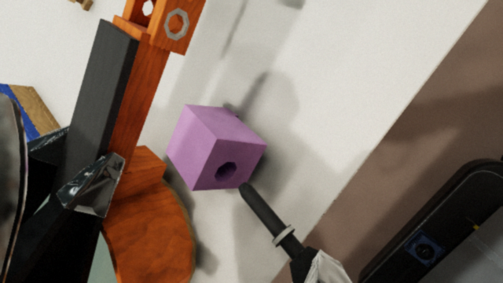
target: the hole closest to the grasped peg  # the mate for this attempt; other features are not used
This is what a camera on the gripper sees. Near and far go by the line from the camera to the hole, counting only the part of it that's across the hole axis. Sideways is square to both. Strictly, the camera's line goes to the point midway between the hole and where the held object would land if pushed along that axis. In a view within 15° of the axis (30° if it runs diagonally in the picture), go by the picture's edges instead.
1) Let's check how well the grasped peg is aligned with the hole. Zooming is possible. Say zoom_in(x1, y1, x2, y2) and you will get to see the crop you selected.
zoom_in(200, 140, 300, 240)
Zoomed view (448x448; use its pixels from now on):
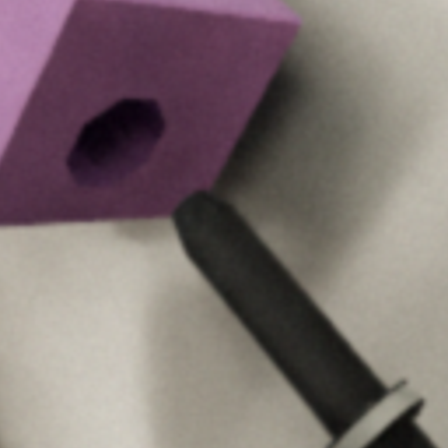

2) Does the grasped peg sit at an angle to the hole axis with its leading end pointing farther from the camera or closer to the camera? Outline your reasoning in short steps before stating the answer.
If it were straight, the grasped peg would be seen about 58° from end-on
It's seen about 70° from end-on
Its tail end leans 70 - 58 = 12° farther from the camera, so its leading end points closer to the camera
Final answer: Closer

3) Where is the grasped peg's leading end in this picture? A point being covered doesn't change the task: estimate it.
(187, 203)

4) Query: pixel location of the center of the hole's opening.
(117, 143)

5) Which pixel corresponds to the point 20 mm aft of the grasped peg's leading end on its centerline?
(304, 346)

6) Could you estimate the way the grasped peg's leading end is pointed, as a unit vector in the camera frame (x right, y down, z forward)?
[-0.62, -0.66, 0.43]

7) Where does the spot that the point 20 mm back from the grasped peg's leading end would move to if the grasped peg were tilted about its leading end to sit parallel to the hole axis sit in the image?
(299, 333)

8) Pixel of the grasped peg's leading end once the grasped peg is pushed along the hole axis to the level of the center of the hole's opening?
(133, 141)
